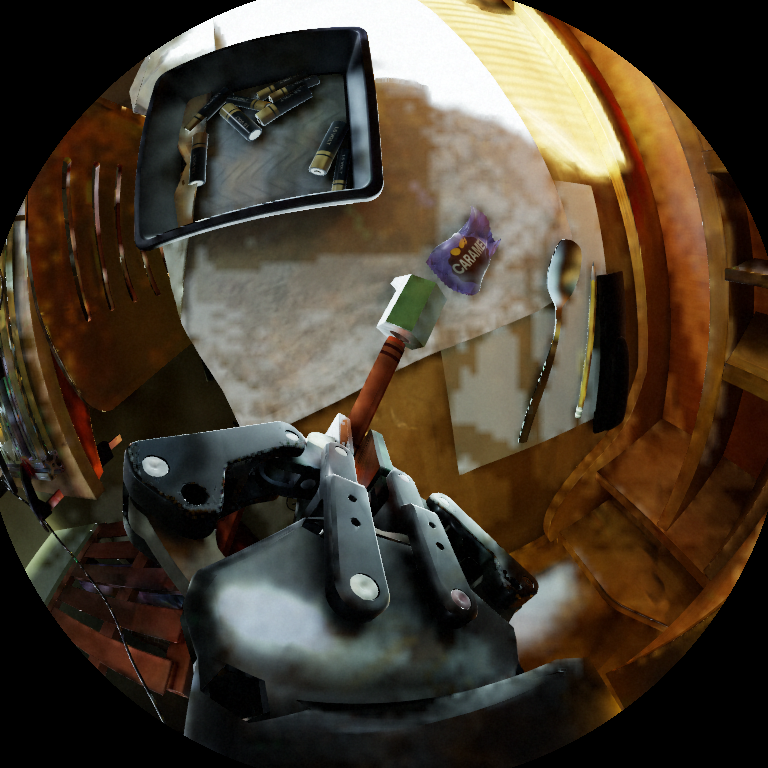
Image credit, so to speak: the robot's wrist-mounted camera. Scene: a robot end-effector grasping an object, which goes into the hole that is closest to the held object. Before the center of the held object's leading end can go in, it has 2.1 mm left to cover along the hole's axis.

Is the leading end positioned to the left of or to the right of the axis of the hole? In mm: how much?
Left, 0.2 mm

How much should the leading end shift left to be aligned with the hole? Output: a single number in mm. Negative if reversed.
-0.2

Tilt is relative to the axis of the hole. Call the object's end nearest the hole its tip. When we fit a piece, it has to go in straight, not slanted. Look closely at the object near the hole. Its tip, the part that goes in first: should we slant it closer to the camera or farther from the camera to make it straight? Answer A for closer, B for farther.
A

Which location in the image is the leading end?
(397, 340)

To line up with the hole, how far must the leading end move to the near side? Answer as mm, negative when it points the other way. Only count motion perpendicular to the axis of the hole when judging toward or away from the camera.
1.6

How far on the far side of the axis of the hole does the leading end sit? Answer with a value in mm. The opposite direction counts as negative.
1.6

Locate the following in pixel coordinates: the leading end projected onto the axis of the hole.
(398, 340)

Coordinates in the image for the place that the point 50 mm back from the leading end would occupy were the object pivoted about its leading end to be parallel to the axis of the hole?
(357, 420)

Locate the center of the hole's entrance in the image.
(399, 336)
